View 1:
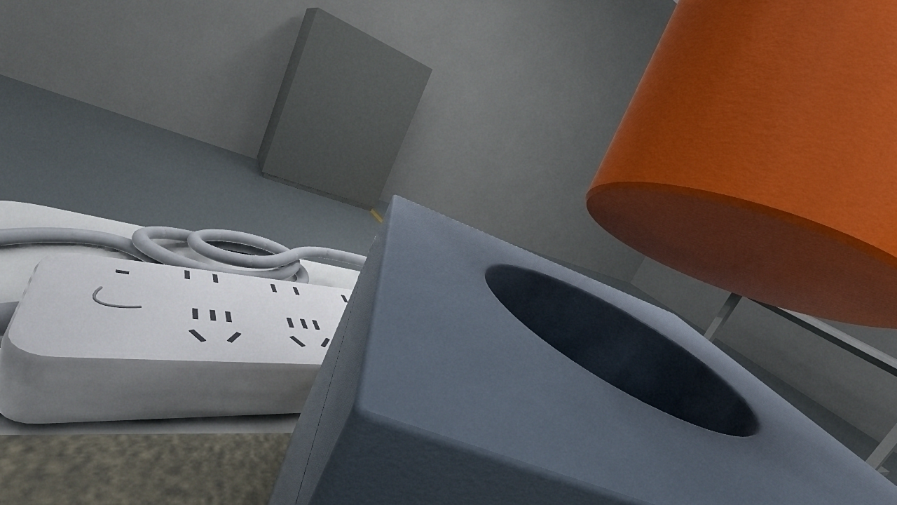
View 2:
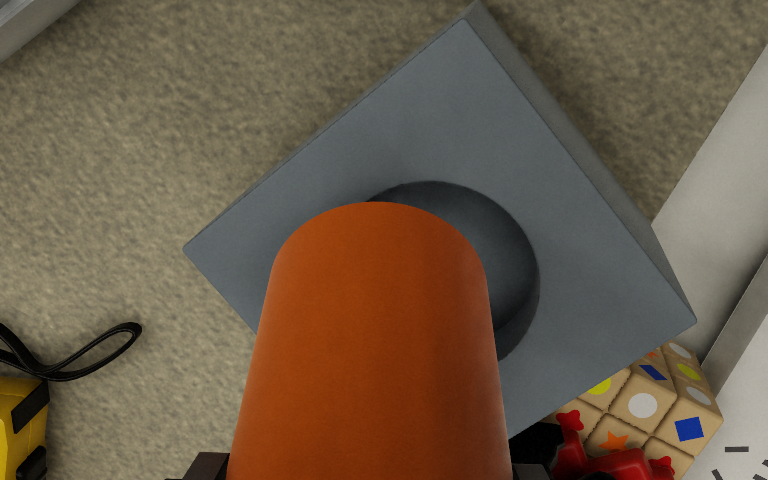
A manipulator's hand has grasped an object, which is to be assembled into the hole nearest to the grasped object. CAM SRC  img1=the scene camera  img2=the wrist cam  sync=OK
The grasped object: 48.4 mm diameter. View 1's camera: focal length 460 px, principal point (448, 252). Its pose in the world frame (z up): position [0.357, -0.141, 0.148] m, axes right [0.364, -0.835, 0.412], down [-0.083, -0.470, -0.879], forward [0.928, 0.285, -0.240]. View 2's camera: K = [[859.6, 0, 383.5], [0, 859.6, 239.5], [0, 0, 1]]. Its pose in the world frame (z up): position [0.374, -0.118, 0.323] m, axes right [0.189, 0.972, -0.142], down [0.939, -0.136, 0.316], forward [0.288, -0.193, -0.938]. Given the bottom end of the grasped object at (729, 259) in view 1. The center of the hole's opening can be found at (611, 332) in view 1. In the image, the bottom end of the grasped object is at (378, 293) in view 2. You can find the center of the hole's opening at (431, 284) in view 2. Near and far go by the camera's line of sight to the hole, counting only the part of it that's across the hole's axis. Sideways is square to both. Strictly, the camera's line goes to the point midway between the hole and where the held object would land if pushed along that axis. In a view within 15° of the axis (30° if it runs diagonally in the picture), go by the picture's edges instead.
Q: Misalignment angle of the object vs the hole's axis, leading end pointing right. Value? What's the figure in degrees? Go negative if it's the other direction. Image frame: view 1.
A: 6

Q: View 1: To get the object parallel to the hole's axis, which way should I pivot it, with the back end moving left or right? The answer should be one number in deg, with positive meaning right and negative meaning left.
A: 6

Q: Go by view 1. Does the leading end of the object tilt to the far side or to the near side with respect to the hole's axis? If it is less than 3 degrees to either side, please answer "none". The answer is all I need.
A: near side

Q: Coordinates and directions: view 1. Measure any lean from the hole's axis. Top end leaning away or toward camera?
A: away

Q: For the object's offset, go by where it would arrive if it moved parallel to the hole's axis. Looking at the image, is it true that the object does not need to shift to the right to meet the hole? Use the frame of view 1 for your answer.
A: Yes

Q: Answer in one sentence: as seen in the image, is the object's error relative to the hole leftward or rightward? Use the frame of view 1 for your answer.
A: Its error is rightward.

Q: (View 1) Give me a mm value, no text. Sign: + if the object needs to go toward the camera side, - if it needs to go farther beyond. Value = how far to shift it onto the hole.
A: -6.3
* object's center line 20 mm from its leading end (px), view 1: (782, 146)
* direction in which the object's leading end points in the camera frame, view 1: [-0.44, 0.90, -0.04]
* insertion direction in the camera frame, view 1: [-0.41, 0.88, 0.24]
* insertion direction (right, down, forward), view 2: [0.14, -0.32, 0.94]
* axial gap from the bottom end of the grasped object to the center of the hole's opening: 21.3 mm
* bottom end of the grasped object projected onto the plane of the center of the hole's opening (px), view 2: (390, 260)
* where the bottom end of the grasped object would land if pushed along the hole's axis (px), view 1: (658, 371)

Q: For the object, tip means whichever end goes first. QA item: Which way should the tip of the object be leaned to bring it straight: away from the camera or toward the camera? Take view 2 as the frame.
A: The tip should be leaned 12° away from the camera.

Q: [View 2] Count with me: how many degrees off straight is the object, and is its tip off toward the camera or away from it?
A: 12 degrees, toward the camera.
